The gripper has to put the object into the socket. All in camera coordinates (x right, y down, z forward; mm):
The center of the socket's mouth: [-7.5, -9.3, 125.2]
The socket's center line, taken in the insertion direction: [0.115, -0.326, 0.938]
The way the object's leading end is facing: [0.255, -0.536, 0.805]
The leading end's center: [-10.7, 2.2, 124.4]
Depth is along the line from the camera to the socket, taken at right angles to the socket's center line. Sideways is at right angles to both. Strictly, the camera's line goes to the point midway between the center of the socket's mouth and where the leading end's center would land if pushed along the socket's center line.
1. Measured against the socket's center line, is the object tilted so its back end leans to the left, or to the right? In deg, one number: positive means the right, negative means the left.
0
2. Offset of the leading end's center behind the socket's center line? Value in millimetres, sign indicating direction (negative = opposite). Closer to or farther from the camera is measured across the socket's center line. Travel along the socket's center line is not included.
10.4
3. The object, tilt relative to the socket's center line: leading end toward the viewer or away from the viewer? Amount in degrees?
16° toward
